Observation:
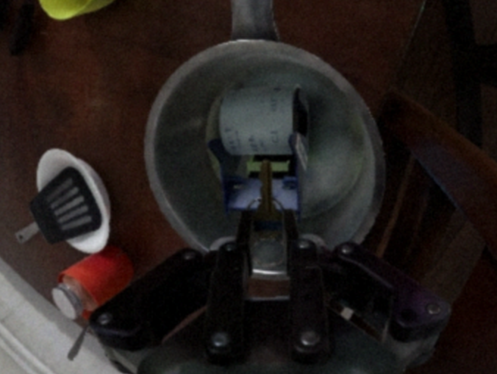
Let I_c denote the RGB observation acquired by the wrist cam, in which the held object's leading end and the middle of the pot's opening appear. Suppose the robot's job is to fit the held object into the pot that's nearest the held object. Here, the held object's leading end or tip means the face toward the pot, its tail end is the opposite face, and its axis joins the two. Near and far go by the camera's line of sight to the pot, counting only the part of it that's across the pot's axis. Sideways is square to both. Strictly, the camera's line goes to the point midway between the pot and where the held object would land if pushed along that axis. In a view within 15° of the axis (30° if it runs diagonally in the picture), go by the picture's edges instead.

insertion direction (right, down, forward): [0.28, -0.43, 0.86]
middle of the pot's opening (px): [250, 175]
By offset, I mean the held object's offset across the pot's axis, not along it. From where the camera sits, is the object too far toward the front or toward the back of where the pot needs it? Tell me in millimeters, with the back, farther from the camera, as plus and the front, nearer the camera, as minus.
+21 mm
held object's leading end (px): [267, 232]
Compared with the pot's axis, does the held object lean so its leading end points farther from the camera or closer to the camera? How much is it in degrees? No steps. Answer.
farther, 11°
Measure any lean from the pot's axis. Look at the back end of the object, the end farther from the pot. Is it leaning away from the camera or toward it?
Toward it
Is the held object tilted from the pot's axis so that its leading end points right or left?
left
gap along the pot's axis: 7 mm
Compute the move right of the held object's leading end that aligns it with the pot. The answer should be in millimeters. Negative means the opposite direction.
-28
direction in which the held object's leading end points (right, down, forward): [-0.01, -0.43, 0.90]
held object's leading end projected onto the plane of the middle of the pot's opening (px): [270, 227]
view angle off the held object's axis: 30°
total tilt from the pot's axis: 17°
